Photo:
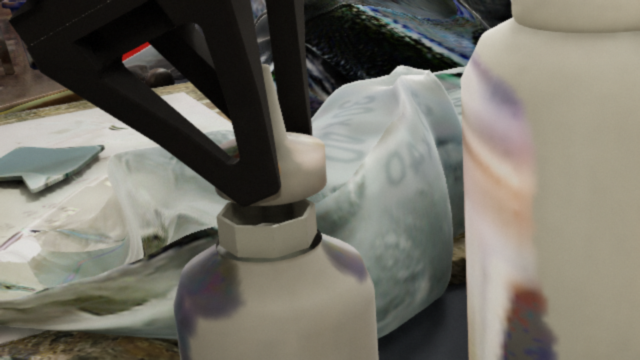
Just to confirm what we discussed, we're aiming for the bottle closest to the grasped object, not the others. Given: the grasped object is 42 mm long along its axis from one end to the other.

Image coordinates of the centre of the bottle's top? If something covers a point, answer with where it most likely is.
(265, 209)
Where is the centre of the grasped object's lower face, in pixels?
(271, 186)
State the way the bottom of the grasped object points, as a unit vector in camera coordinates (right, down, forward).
[0.05, 0.93, 0.35]
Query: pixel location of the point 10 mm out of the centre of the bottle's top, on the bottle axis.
(262, 180)
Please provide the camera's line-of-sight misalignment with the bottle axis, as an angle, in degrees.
69
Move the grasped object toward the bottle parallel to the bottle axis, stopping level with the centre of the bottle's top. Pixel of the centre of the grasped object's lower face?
(272, 194)
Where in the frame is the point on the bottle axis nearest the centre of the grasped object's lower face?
(264, 201)
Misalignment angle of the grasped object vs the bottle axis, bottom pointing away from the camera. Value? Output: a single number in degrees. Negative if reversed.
+1
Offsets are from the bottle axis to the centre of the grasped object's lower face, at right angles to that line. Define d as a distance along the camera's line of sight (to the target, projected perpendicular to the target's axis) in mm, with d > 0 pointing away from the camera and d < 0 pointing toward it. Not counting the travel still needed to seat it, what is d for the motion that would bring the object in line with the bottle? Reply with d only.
-13.6
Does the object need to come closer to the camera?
Yes.
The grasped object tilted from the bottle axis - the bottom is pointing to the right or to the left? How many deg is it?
1° left
